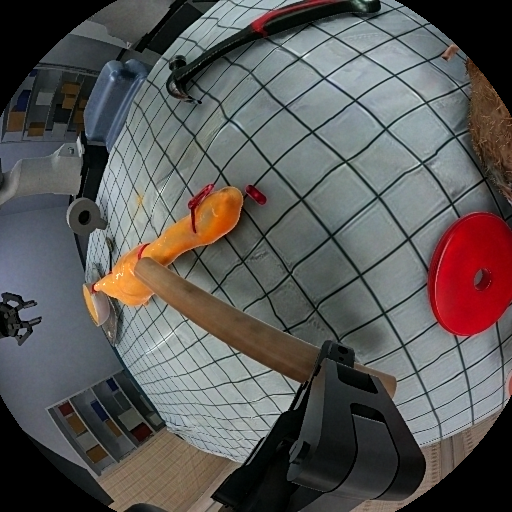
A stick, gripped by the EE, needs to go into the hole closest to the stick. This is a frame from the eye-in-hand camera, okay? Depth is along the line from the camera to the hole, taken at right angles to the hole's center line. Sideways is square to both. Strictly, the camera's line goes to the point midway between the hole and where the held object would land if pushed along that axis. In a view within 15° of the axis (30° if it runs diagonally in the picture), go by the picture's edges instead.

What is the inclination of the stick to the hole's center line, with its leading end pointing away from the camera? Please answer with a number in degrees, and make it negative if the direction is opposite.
-1
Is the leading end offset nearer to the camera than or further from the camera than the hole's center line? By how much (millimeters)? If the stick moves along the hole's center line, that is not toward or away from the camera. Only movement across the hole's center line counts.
Hard to tell from this view: probably between 0 mm and 10 mm further. I'd look again from closer, or from another side.
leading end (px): [144, 268]
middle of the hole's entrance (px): [84, 217]
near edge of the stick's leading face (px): [136, 262]
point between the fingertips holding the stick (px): [326, 371]
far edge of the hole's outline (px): [89, 222]
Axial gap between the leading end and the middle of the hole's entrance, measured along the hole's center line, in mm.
Hard to tell at this size: about 224 to 270 mm. A closer look would settle it.
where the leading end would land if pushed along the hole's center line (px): [85, 218]
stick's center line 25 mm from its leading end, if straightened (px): [157, 278]
